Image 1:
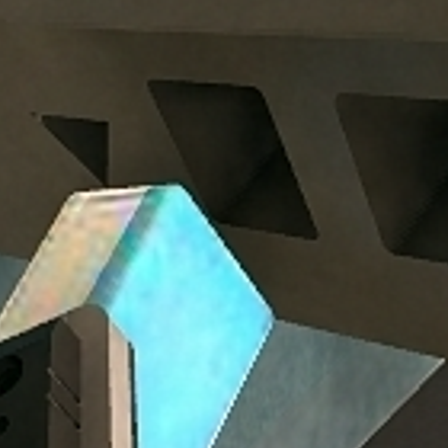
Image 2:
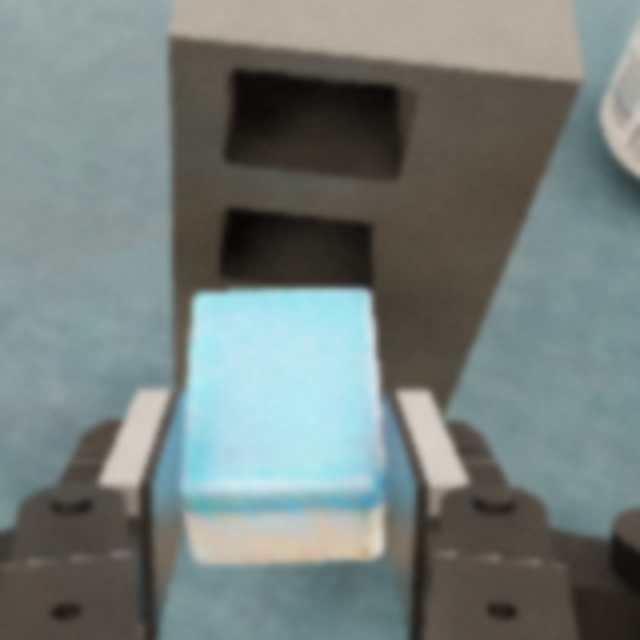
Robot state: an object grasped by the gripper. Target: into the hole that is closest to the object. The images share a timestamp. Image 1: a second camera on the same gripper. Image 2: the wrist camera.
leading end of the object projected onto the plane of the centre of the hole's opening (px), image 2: (291, 239)

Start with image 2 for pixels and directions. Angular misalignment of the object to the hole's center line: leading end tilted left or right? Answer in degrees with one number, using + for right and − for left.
-4

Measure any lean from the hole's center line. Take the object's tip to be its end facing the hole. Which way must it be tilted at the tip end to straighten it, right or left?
right
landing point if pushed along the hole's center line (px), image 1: (250, 154)

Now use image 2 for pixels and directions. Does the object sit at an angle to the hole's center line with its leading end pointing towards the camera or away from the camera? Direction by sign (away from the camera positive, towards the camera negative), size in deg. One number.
7

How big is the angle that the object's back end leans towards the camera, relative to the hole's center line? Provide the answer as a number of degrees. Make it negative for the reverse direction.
7
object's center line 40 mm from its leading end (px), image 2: (285, 516)
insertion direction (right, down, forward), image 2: [0.06, -0.79, 0.61]

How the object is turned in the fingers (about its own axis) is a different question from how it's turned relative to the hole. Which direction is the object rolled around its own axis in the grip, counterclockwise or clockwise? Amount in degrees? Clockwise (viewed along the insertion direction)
counterclockwise, 3°
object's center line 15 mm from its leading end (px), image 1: (134, 329)
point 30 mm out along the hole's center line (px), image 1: (130, 296)

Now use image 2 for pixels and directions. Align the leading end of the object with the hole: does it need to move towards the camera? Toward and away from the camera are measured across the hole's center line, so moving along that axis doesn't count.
no

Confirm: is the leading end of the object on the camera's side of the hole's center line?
yes
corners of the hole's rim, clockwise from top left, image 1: (143, 78), (260, 86), (321, 241), (212, 222)
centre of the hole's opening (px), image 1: (233, 161)
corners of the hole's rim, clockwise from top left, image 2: (221, 206), (387, 224), (369, 294), (218, 278)
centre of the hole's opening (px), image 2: (299, 252)
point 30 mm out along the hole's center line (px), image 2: (289, 379)
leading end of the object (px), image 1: (176, 252)

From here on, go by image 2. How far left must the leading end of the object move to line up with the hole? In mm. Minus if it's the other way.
-2

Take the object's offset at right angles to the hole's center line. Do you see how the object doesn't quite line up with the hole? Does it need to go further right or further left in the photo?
It needs to go further right.
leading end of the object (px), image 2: (284, 327)

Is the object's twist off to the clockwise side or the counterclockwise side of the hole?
counterclockwise

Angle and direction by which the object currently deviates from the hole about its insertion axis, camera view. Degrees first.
7° counterclockwise

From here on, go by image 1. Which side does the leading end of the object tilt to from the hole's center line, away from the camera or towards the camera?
away

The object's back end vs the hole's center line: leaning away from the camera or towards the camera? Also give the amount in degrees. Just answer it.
towards, 3°

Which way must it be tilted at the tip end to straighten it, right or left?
right

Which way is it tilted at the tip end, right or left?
left
